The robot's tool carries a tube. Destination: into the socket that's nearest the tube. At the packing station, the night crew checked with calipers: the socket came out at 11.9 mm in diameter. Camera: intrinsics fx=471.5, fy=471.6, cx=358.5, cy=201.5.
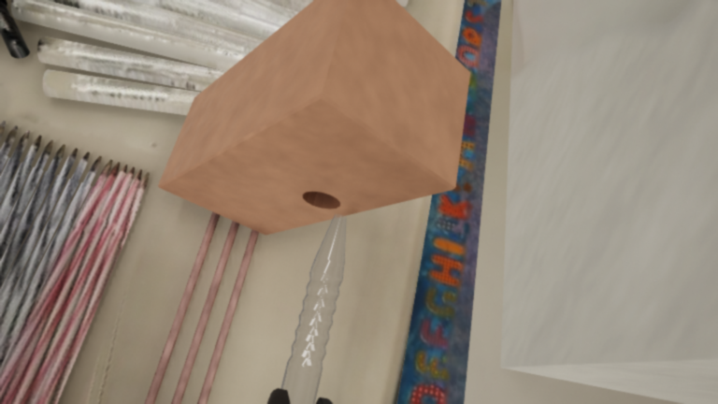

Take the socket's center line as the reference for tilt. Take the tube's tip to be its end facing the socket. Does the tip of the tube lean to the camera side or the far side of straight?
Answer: It leans to the camera side, by 5.5°.

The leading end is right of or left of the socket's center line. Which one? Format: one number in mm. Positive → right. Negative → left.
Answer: 6.6

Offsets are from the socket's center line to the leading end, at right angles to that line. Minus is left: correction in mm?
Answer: -6.6 mm

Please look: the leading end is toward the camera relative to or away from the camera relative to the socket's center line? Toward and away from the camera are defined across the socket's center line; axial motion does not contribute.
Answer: toward

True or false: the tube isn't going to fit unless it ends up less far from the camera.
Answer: False
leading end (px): (340, 216)
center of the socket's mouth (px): (321, 200)
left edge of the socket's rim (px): (302, 195)
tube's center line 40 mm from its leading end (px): (307, 357)
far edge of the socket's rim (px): (320, 207)
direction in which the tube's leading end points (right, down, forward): [0.21, -0.93, 0.31]
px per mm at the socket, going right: 3.3
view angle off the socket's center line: 67.2°
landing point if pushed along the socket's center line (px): (344, 201)
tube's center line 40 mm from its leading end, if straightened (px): (307, 357)
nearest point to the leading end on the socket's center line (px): (317, 214)
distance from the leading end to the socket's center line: 7.3 mm
